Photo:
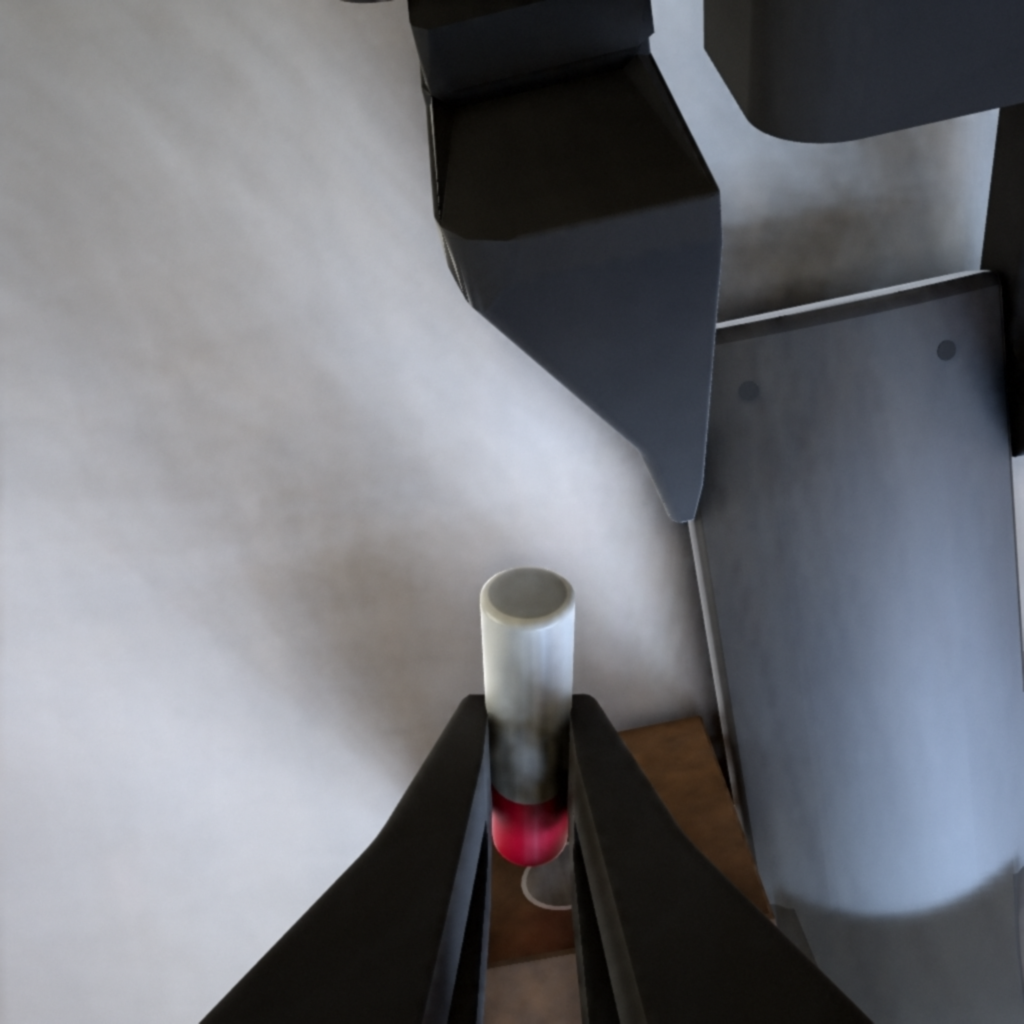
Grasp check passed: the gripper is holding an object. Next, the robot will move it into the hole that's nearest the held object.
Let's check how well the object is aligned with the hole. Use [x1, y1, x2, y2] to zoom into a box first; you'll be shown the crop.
[370, 614, 780, 1024]
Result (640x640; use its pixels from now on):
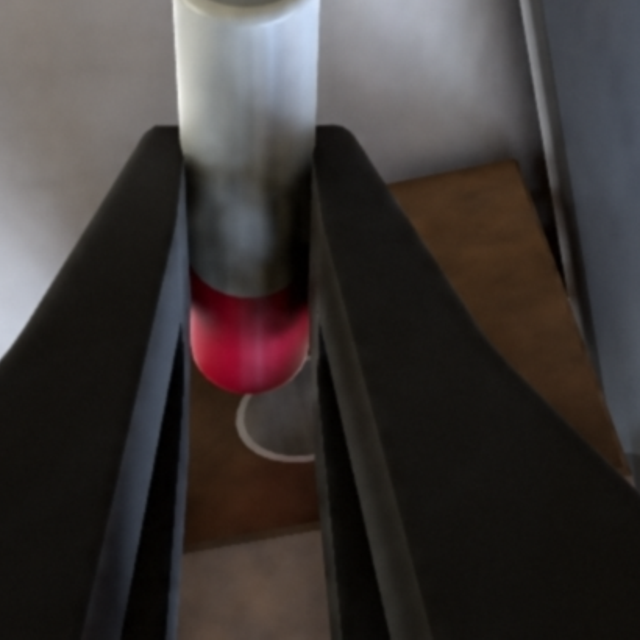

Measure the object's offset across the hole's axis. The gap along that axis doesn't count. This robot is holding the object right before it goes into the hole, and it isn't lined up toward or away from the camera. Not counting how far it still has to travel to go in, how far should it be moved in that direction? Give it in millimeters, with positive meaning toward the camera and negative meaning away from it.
+0.7 mm

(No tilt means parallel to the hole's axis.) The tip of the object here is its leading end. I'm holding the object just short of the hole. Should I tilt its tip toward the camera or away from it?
Toward the camera.

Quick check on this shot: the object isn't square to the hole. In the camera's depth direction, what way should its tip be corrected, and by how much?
Toward the camera, 23°

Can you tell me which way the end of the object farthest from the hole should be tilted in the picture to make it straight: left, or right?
Left

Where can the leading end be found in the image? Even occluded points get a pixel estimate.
x=250, y=351

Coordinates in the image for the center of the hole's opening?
x=313, y=404

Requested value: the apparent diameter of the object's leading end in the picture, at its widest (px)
114

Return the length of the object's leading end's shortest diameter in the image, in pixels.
101

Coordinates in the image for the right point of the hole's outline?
x=381, y=383

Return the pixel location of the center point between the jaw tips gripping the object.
x=248, y=181

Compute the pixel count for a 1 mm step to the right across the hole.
11.2

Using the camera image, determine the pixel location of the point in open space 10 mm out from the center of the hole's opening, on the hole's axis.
x=287, y=307

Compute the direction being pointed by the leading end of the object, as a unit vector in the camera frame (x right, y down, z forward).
[0.02, 0.82, 0.56]

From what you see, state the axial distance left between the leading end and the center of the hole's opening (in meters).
0.0065

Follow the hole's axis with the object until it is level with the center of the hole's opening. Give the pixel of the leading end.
x=267, y=413

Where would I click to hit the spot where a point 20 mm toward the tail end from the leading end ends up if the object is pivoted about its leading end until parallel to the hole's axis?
x=193, y=150

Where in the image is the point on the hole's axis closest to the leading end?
x=296, y=342
